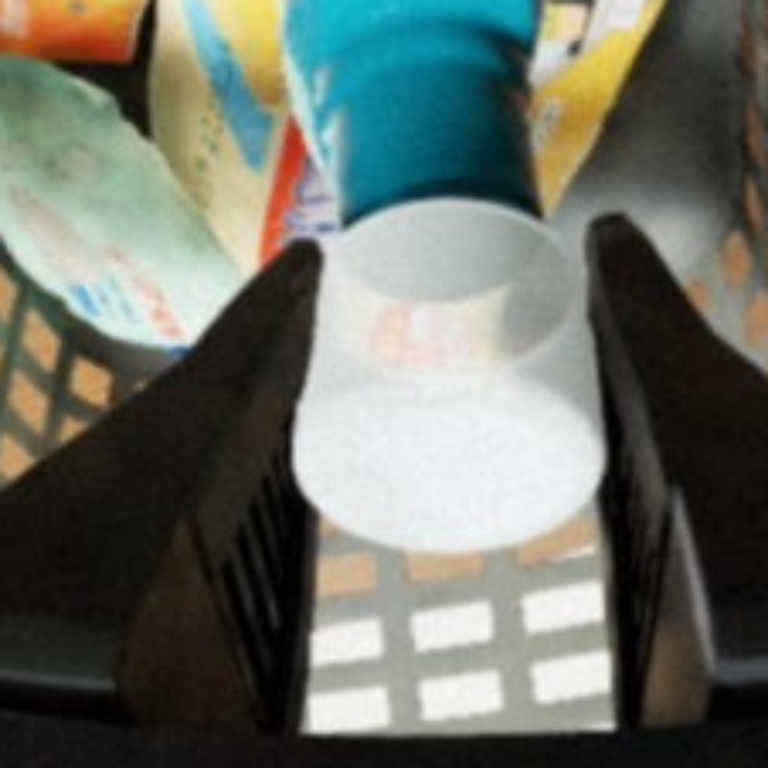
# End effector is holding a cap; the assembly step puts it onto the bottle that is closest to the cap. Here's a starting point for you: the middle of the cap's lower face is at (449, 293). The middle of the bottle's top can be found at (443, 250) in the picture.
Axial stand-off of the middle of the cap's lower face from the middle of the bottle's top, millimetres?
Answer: 6.6 mm
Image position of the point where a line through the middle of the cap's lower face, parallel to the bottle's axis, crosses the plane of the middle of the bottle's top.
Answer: (444, 250)
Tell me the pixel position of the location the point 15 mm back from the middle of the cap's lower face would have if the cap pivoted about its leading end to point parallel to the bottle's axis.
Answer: (462, 401)
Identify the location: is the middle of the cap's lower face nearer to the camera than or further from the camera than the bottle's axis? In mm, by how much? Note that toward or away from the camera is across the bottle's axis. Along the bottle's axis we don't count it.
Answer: 0.0 mm
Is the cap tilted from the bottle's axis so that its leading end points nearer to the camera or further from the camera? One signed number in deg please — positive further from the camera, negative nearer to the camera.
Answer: 7
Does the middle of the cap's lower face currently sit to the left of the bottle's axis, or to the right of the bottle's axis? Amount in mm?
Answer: 0.1 mm right
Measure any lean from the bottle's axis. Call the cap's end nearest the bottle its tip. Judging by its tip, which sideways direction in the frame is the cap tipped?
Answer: Right
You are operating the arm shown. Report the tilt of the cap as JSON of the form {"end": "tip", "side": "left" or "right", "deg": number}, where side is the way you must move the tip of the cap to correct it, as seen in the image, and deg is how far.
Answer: {"end": "tip", "side": "left", "deg": 5}
